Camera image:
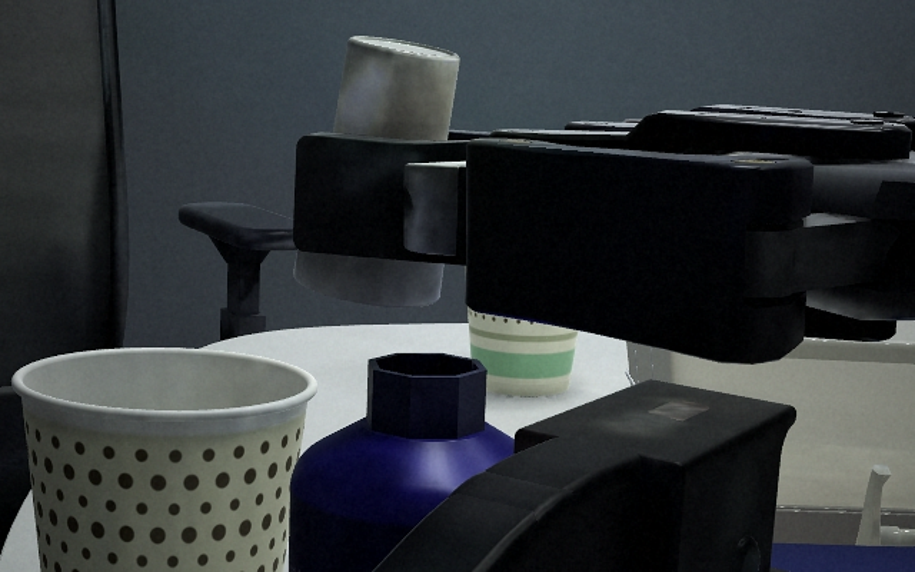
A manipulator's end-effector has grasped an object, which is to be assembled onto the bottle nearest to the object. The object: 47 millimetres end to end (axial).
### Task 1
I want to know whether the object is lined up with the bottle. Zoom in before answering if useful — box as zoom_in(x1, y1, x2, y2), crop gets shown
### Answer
zoom_in(100, 0, 620, 520)
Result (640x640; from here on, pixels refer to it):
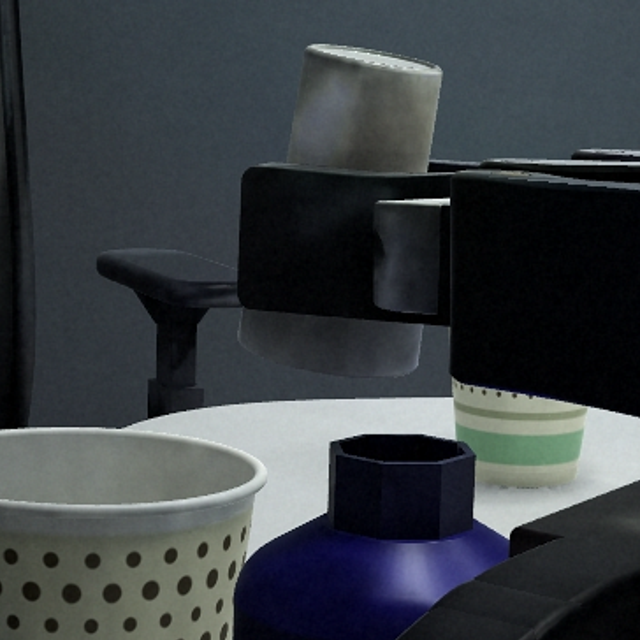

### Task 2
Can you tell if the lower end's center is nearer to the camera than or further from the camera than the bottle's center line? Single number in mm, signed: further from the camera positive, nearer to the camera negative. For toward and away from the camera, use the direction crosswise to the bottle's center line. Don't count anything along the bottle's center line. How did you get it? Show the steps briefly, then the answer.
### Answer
Lower end at (327, 352), bottle at (402, 448)
Gap along the axis ≈ 13.5 mm
Pushed straight on, it lands at (325, 436)
Its miss has a component of 10.1 px further from the camera
Scale that way ≈ 1.34 px/mm
Offset = 10.1 / 1.34 = 7.5 mm
Final answer: 7.5

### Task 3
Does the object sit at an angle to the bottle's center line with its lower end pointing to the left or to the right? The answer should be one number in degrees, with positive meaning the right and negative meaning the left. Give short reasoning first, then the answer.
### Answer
Lower end at (327, 352)
30 mm back along its center line: (356, 166)
If it were straight, that would be at (333, 162)
The difference has a component of 24.0 px to the right
At about 6.47 px/mm, that's 24.0 / 6.47 = 3.7 mm
Its rear end leans asin(3.7 / 30) = 7° that way, so its lower end points to the left
Final answer: -7

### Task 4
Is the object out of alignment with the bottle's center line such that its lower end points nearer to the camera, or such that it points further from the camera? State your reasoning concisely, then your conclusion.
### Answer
If it were straight, the object would be seen about 80° from end-on
It's seen about 76° from end-on
Its rear end leans 80 - 76 = 4° nearer to the camera, so its lower end points further from the camera
Final answer: further

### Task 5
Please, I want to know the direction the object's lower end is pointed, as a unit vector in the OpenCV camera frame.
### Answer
[-0.16, 0.96, 0.24]

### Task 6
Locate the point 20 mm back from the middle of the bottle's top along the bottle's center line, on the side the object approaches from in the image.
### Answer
(406, 321)

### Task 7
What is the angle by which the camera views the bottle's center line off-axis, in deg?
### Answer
78°

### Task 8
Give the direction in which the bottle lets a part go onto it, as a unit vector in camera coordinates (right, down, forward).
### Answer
[-0.04, 0.99, 0.16]
